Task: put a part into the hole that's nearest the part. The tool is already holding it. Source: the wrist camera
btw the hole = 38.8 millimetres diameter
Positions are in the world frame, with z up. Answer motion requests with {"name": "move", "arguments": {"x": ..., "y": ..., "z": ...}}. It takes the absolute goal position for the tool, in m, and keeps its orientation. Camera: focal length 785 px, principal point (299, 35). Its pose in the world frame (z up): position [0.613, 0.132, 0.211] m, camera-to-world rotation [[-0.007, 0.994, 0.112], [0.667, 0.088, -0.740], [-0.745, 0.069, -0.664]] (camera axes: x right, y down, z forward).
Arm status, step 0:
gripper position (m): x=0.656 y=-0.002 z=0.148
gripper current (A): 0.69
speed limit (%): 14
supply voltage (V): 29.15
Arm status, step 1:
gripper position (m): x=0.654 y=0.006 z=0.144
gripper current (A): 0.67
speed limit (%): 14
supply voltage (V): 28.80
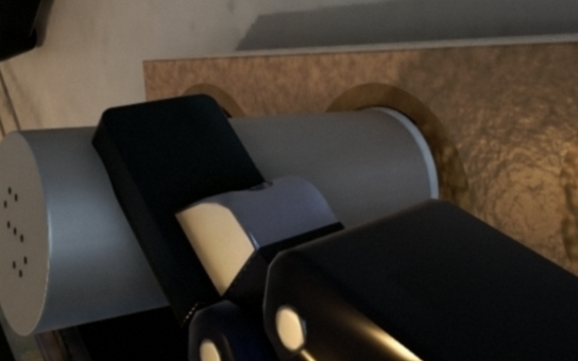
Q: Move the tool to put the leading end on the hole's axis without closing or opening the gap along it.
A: {"name": "move", "arguments": {"x": 0.657, "y": 0.002, "z": 0.144}}
